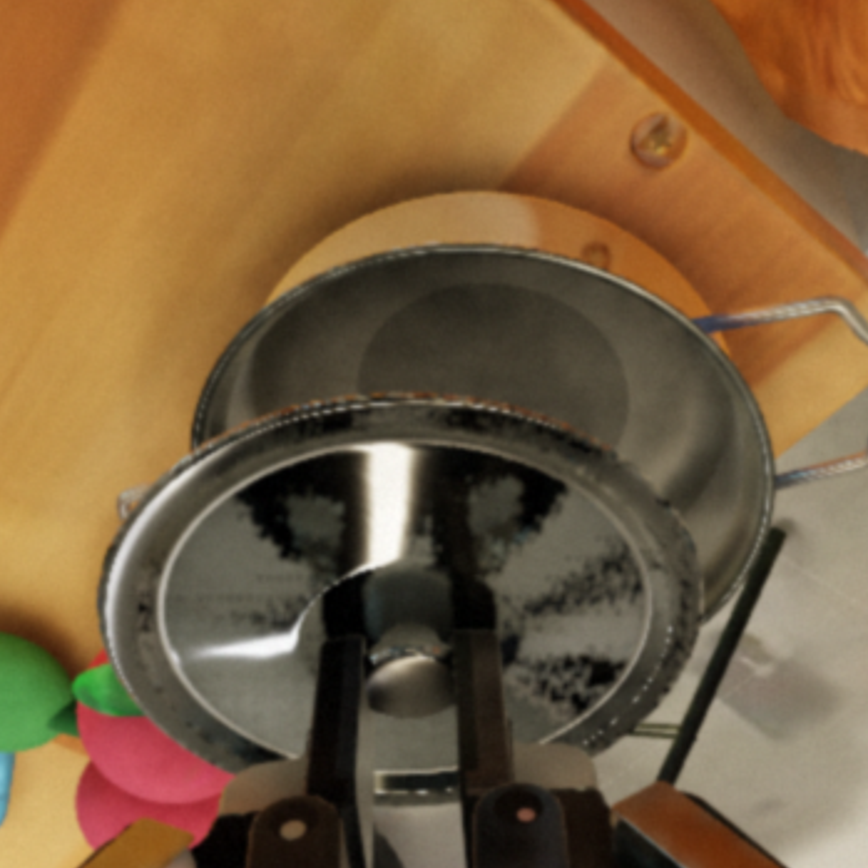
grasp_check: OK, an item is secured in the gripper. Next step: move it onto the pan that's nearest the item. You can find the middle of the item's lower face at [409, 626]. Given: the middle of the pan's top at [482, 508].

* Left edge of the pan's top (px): [187, 469]
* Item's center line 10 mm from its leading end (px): [410, 672]
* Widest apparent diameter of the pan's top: 587 px
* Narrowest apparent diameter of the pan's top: 446 px
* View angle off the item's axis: 47 degrees
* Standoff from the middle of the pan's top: 18.2 mm
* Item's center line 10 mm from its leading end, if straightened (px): [402, 671]
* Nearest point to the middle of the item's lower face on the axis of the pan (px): [475, 582]
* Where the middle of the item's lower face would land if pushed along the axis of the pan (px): [420, 552]
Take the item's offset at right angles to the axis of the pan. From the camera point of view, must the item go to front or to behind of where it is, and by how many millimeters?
To front, 12.4 mm
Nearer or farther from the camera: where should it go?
nearer
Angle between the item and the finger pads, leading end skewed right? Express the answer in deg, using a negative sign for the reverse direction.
0
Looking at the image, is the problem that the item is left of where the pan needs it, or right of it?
It's left of it.
